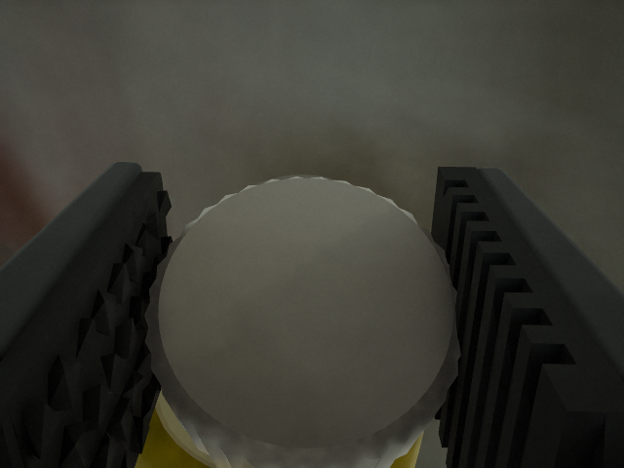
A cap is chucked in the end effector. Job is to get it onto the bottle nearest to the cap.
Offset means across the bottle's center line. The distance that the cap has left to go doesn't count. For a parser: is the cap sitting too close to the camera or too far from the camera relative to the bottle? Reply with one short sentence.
It is too close to the camera.
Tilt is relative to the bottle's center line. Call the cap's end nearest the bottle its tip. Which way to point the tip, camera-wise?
Toward the camera.
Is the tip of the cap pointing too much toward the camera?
No
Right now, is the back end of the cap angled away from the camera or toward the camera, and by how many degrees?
Toward the camera, 3 degrees
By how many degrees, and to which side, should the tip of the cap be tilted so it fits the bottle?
3° to the left
